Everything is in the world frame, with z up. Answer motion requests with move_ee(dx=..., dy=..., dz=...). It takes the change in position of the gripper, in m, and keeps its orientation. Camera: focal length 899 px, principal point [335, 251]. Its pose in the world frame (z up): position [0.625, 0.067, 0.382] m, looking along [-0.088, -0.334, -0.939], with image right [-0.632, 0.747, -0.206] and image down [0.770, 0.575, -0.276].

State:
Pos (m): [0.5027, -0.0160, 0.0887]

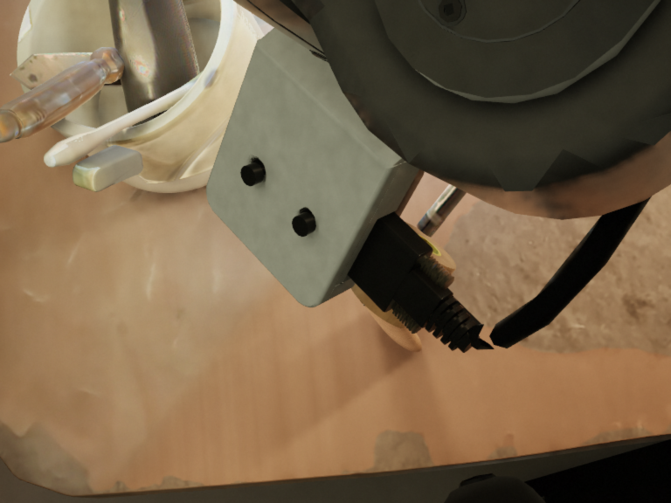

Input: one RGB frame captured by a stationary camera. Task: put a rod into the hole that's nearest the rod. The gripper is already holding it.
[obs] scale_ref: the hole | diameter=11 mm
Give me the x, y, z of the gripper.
[0.5027, -0.0160, 0.0887]
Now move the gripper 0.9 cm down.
move_ee(dx=0.0000, dy=0.0000, dz=-0.0090)
